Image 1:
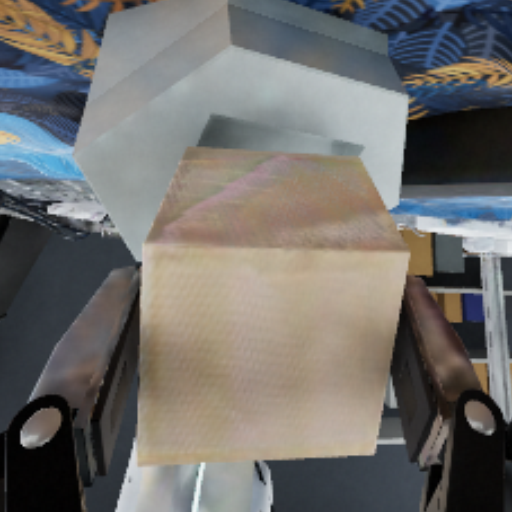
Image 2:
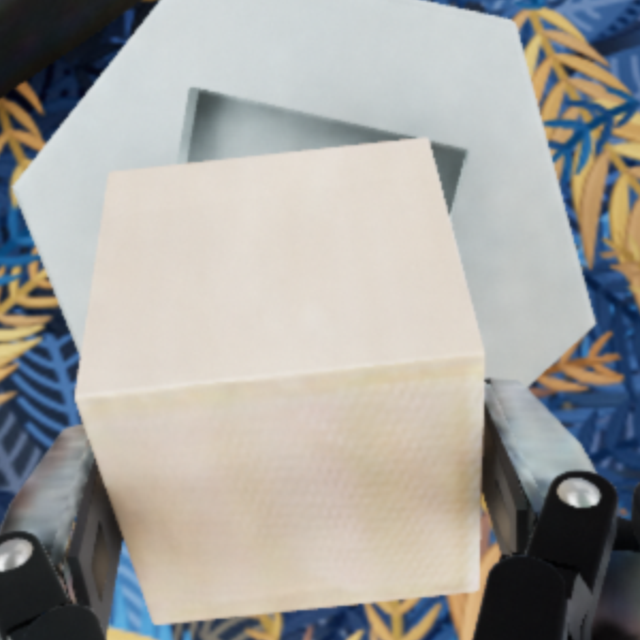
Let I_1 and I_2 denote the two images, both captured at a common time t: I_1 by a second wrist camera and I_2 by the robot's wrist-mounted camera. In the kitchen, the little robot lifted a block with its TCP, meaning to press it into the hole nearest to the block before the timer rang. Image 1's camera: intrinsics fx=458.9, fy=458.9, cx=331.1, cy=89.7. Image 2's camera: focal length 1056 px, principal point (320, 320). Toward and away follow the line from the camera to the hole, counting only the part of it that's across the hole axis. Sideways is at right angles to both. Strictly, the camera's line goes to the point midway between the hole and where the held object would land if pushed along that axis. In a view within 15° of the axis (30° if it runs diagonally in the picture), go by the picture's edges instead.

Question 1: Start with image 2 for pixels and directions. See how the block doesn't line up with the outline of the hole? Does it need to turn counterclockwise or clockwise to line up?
clockwise
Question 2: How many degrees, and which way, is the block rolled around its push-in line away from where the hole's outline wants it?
16° counterclockwise.
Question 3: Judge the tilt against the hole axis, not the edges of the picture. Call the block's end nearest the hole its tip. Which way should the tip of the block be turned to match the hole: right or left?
Right
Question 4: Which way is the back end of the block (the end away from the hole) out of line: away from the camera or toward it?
Away from the camera
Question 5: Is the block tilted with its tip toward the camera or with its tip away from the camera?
It's tilted 17° with its tip toward the camera.
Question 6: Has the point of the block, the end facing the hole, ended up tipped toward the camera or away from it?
Toward the camera
